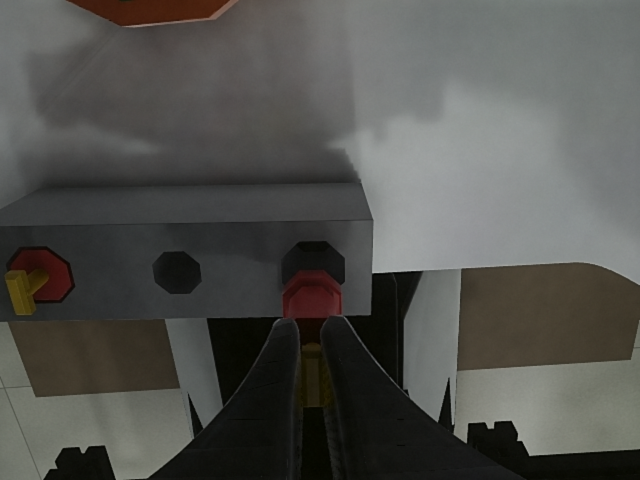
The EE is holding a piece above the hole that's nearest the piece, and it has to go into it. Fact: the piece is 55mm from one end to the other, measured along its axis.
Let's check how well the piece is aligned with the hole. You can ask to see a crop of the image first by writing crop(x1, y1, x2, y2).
crop(150, 150, 480, 480)
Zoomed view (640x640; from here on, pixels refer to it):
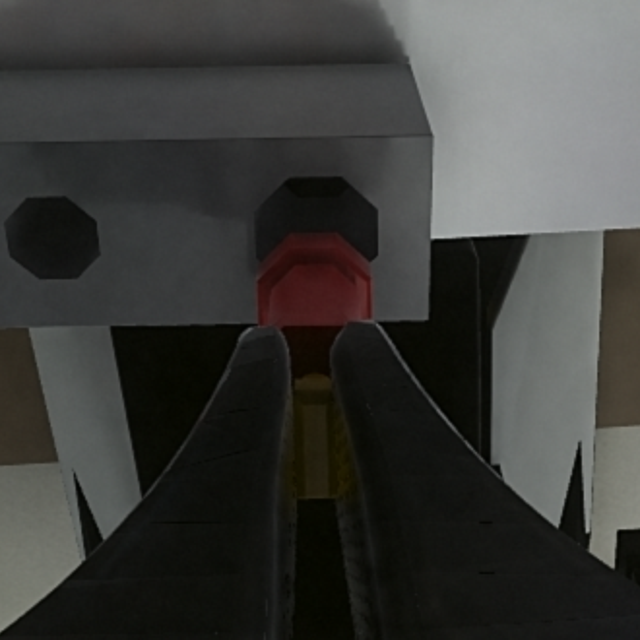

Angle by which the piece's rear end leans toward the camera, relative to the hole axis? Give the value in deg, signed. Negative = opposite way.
8

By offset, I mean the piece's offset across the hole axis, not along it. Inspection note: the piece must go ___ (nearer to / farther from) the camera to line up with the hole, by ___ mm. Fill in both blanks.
Nearer to, 7.8 mm

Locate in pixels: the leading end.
(314, 282)

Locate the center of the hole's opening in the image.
(316, 233)

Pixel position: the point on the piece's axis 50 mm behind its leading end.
(315, 430)

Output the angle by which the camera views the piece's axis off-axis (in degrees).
21 degrees

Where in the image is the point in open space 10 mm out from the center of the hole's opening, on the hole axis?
(316, 260)

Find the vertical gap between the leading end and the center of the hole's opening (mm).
3.4 mm

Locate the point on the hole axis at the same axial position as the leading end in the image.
(316, 242)

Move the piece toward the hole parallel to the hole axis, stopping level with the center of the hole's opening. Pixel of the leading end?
(314, 273)

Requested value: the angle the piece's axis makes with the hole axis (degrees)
8 degrees
